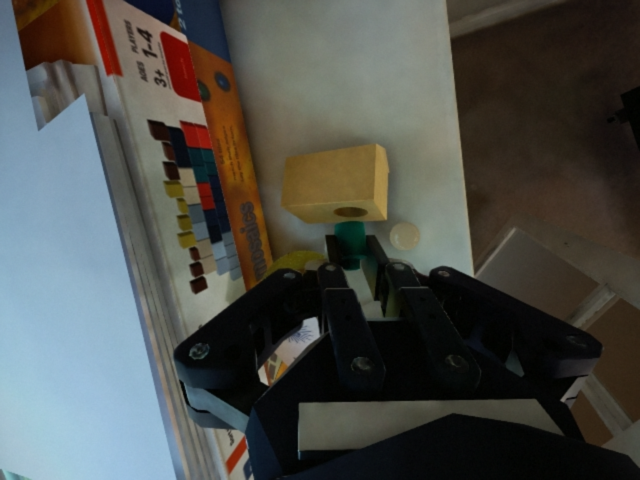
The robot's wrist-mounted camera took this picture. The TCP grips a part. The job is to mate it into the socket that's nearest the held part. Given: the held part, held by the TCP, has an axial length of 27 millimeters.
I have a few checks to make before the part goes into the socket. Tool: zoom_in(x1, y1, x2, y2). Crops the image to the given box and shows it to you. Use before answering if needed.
zoom_in(290, 180, 390, 280)
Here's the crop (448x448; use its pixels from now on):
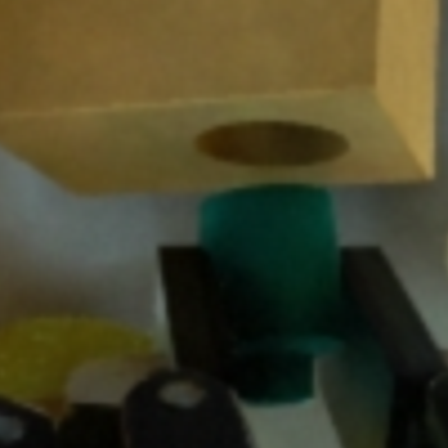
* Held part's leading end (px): (264, 199)
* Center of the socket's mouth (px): (270, 145)
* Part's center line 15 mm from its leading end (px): (269, 309)
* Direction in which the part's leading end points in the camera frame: [-0.02, -0.98, 0.22]
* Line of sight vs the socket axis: 71°
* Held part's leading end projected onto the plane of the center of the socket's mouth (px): (267, 159)
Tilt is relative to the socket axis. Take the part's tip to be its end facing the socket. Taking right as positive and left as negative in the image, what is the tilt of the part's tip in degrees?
-6°
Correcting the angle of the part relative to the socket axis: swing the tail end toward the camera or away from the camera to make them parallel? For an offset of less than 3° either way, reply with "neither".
neither
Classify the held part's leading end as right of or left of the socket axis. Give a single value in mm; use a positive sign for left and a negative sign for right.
0.3
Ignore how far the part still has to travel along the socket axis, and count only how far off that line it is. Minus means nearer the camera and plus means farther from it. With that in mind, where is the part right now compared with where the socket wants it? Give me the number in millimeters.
+6.0 mm
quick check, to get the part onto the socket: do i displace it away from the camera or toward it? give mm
toward the camera, 6.0 mm
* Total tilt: 6°
